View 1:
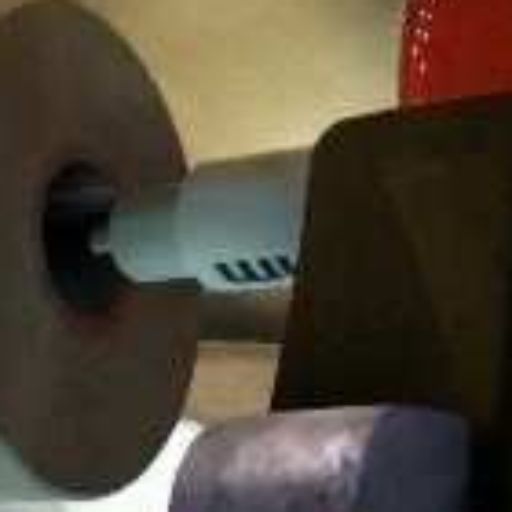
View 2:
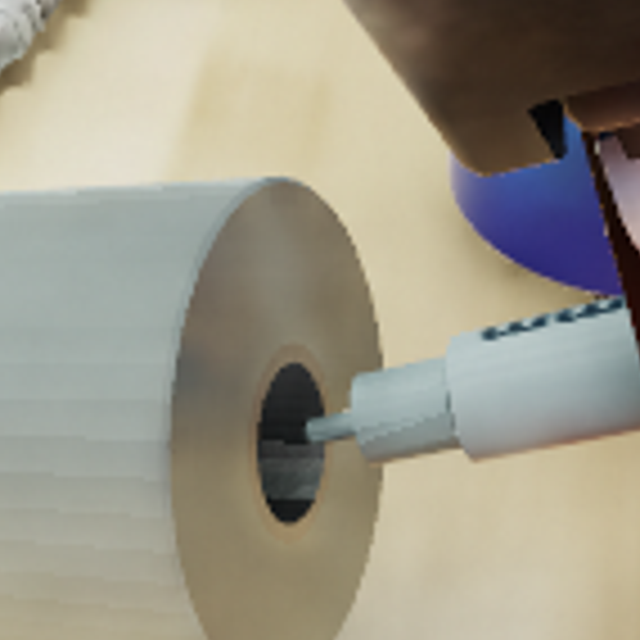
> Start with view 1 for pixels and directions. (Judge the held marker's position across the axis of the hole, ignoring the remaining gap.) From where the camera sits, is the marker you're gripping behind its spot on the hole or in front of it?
In front
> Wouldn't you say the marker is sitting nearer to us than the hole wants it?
Yes
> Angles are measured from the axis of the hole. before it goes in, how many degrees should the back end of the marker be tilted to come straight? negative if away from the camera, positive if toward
-13°
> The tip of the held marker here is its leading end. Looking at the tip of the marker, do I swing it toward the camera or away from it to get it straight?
Toward
